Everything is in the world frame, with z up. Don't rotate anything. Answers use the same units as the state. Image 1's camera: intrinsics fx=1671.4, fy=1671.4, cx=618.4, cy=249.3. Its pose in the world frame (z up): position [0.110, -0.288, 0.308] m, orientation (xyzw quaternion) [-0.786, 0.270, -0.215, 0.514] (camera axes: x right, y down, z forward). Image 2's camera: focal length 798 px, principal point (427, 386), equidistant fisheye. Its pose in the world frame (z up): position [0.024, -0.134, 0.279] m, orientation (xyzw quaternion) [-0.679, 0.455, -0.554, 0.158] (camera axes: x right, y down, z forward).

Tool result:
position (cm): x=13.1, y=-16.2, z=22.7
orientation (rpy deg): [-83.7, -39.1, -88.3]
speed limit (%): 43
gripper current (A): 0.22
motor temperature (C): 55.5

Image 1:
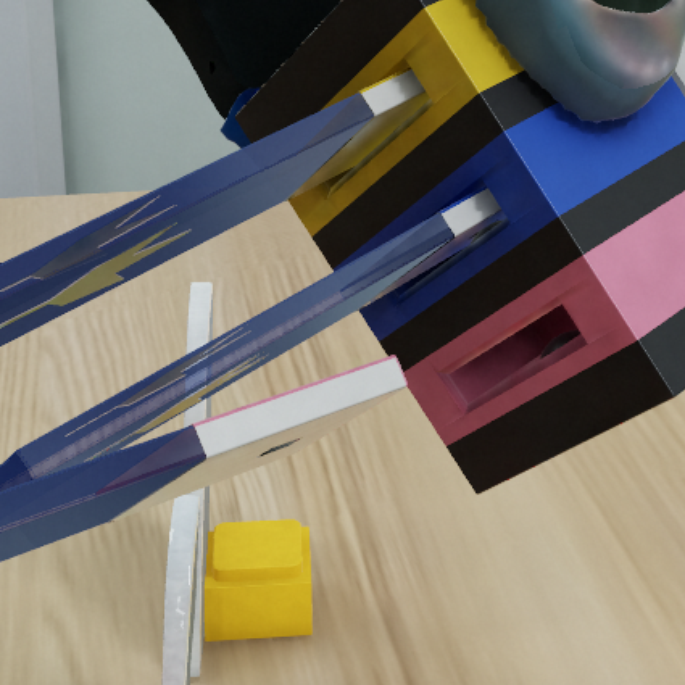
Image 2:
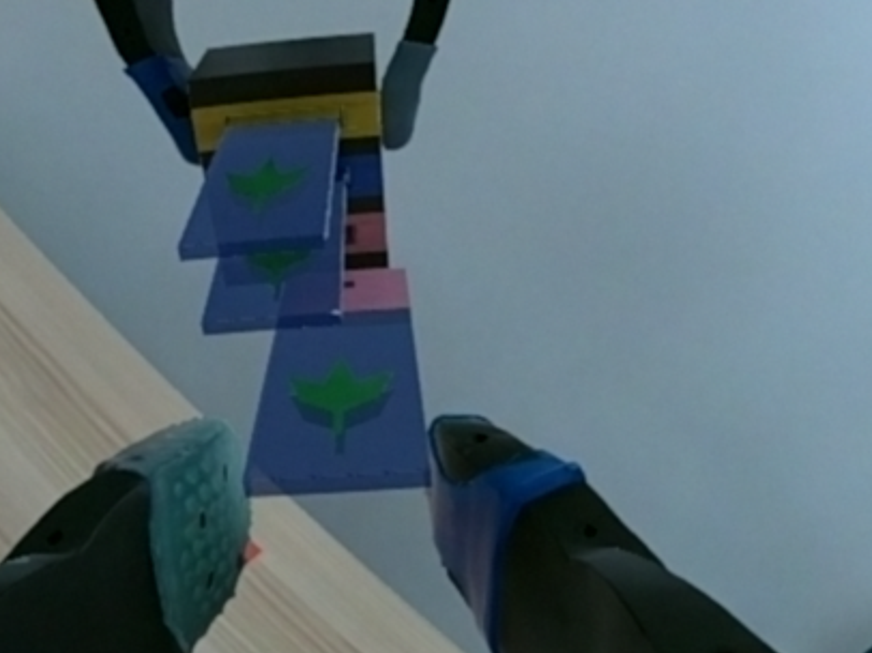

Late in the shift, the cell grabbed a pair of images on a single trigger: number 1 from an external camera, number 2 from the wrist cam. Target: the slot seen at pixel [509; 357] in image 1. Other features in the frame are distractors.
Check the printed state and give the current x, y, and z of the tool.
x=13.1, y=-16.2, z=22.7
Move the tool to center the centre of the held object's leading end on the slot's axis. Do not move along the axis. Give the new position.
x=13.2, y=-15.6, z=21.5
